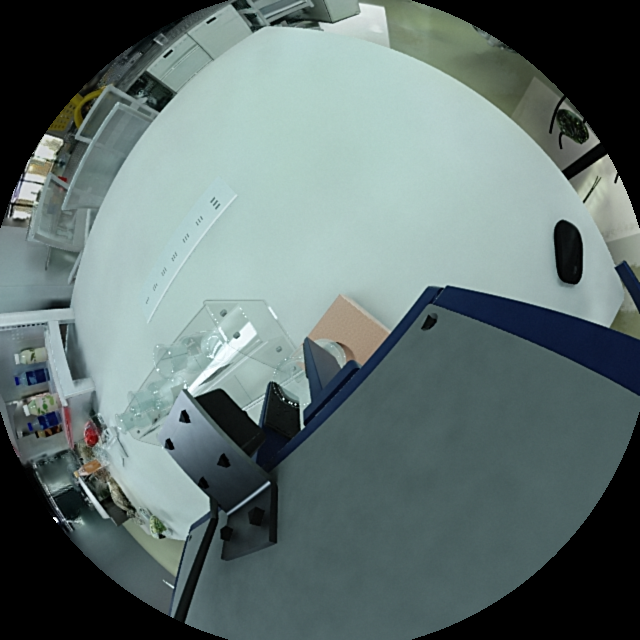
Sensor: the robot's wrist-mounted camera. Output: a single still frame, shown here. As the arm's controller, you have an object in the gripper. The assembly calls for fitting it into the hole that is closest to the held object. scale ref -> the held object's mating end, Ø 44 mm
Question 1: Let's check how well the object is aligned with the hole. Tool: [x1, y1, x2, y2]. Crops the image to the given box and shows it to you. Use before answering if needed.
[250, 310, 370, 430]
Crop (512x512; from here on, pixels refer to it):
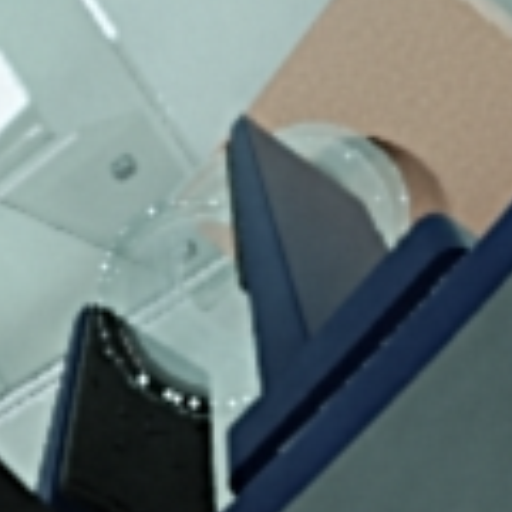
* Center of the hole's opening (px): [365, 222]
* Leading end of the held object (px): [320, 213]
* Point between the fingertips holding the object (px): [216, 265]
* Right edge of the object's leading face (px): [411, 218]
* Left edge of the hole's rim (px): [280, 216]
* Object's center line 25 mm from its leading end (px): [296, 232]
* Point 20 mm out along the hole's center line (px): [348, 243]
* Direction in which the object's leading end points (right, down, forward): [0.23, 0.00, 0.97]
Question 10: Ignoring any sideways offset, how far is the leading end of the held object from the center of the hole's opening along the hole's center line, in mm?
Hard to tell from this far: probably 0 to 23 mm. A closer look would settle it.
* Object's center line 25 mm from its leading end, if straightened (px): [291, 241]
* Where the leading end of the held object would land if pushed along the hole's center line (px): [339, 194]
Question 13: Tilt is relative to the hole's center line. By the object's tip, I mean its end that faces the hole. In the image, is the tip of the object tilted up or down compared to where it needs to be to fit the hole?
down
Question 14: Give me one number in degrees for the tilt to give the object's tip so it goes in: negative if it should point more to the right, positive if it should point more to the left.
-2.4°
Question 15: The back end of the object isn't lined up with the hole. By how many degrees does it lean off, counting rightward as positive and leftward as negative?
+2.4°
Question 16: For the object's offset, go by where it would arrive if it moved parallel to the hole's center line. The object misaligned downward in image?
No
